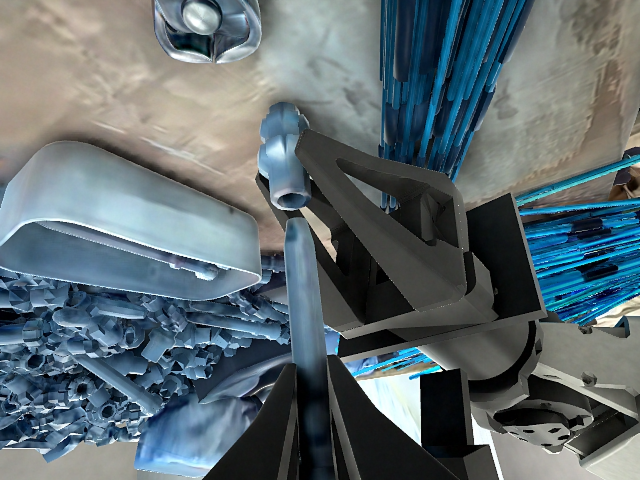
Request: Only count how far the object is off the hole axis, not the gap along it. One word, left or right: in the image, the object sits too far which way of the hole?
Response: right

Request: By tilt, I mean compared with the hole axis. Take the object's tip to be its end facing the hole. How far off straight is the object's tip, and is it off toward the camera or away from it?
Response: 8°, toward the camera

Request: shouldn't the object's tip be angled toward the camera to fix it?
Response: no

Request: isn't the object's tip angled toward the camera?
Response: yes

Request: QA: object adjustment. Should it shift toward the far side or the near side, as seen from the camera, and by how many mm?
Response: Far side, 6 mm

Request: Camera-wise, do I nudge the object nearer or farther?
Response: farther
